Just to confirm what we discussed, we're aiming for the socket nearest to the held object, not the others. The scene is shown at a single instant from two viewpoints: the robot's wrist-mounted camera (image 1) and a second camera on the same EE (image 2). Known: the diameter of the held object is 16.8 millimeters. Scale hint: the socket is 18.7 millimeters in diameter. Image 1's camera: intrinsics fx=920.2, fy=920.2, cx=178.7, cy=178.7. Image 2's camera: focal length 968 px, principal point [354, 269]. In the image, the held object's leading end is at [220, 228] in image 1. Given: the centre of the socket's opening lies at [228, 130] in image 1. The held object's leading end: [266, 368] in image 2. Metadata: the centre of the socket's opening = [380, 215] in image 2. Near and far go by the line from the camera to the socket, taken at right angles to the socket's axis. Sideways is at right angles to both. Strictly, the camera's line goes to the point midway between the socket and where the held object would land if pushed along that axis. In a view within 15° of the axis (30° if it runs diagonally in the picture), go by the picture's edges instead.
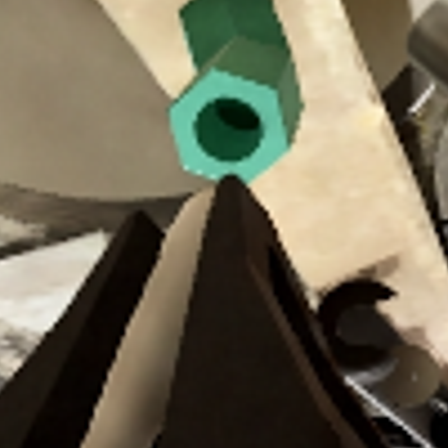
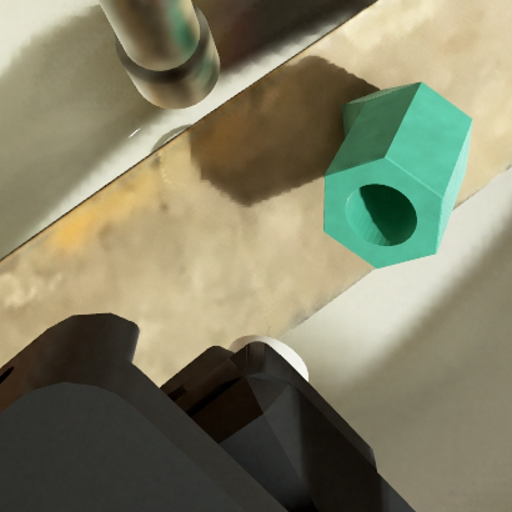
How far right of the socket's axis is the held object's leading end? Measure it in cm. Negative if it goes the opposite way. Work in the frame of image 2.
-0.8
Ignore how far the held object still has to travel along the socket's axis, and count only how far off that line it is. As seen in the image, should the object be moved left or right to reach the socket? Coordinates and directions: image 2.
Right
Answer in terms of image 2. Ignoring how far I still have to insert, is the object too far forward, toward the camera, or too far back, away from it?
It's too far forward.
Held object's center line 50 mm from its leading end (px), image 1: [155, 362]
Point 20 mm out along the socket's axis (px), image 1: [214, 155]
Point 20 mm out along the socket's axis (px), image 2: [359, 262]
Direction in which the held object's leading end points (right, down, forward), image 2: [0.28, -0.60, 0.75]
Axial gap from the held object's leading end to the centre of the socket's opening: 6.9 cm
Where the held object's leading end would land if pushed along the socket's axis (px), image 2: [361, 181]
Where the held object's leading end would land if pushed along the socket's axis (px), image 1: [266, 122]
